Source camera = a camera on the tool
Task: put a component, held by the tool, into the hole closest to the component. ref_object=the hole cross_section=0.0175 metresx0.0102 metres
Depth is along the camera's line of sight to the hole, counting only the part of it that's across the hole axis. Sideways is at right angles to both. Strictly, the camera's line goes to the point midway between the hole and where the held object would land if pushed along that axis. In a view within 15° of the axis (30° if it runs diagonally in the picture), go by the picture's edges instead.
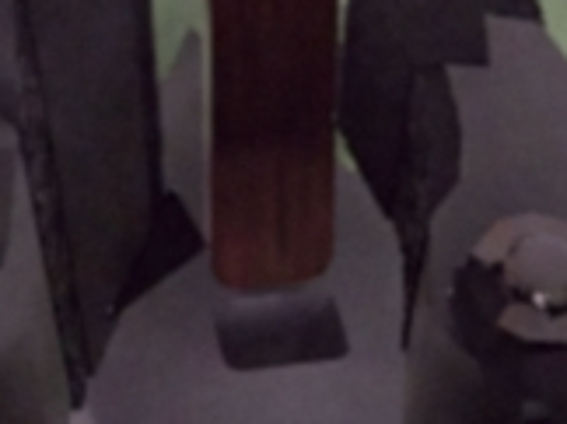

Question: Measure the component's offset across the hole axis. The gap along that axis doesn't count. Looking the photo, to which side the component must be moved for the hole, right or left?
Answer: Right
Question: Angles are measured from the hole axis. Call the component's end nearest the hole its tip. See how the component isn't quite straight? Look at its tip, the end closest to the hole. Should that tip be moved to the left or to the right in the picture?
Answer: Left
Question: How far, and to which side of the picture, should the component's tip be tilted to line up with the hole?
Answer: 13° to the left
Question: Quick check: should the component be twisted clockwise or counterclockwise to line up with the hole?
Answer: counterclockwise
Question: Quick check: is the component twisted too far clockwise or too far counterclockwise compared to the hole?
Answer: clockwise
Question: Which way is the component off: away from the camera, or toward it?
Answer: away
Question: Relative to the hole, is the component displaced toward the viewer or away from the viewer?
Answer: Away from the viewer
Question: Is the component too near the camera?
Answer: No
